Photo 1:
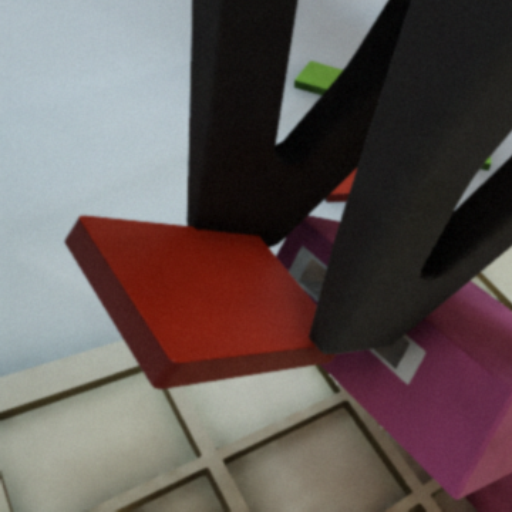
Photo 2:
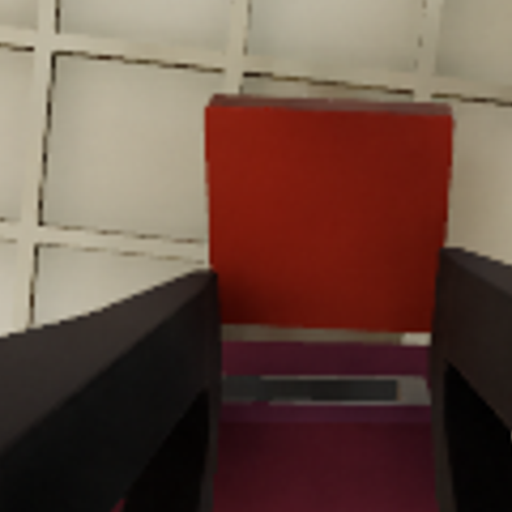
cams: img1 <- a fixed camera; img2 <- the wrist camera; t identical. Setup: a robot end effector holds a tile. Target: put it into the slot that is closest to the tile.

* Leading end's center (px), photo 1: [292, 294]
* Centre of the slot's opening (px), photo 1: [351, 310]
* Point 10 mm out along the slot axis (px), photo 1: [300, 309]
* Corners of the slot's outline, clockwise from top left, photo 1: [311, 257], [410, 343], [396, 369], [299, 280]
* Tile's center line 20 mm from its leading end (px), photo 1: [157, 295]
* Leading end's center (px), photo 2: [326, 321]
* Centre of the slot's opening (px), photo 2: [291, 388]
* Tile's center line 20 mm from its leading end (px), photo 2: [329, 150]
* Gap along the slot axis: 9 mm
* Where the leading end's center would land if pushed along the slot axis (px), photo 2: [320, 391]
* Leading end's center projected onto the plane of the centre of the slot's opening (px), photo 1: [339, 296]

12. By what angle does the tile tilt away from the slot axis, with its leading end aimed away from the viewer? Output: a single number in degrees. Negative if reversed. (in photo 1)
2

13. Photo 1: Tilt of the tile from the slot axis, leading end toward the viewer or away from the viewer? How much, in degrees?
Away, 2°

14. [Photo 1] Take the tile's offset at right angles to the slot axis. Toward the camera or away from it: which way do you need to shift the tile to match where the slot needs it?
Toward

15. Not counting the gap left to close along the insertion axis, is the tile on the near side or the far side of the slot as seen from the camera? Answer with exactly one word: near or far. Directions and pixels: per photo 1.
far

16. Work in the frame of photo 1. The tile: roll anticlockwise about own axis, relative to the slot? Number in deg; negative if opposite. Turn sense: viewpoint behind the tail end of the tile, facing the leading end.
-9

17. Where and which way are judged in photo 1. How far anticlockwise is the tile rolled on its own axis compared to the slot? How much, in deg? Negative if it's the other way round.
-9

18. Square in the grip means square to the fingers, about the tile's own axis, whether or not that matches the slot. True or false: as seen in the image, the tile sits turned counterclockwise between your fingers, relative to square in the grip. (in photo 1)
False

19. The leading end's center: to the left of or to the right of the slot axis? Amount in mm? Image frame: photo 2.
Right, 3 mm
